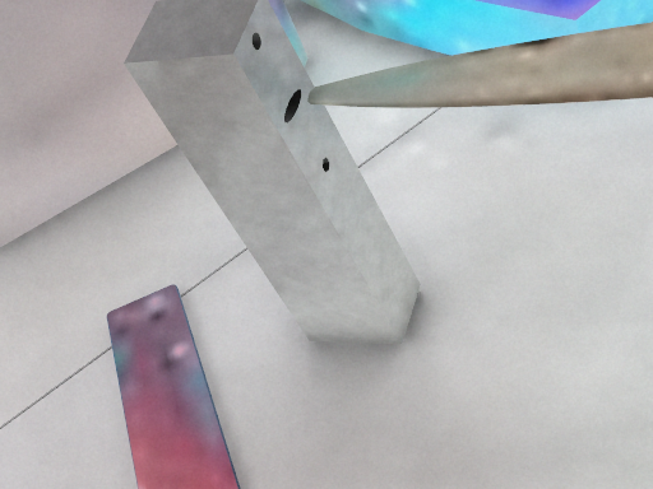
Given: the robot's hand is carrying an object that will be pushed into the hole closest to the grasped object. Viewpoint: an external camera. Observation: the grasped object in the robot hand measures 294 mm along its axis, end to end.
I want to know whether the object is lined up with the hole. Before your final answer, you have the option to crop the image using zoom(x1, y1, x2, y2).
zoom(230, 0, 510, 280)
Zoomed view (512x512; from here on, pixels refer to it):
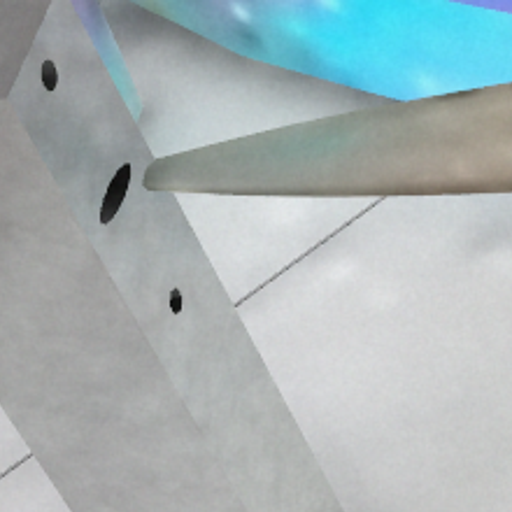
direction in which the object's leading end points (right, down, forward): [-0.92, 0.05, 0.38]
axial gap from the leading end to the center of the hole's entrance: 5.3 mm
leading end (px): [146, 175]
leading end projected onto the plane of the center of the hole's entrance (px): [115, 177]
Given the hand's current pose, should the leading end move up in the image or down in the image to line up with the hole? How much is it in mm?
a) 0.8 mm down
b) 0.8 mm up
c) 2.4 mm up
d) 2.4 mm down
d
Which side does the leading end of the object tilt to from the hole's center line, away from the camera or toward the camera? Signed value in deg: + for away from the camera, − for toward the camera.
-6
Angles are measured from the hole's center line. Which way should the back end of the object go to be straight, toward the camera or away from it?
Toward the camera, by 6°.
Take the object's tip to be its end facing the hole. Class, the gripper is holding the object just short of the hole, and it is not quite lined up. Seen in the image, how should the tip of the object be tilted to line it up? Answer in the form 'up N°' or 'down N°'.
up 2°
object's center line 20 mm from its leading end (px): [273, 161]
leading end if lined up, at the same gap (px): [147, 191]
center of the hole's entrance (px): [115, 193]
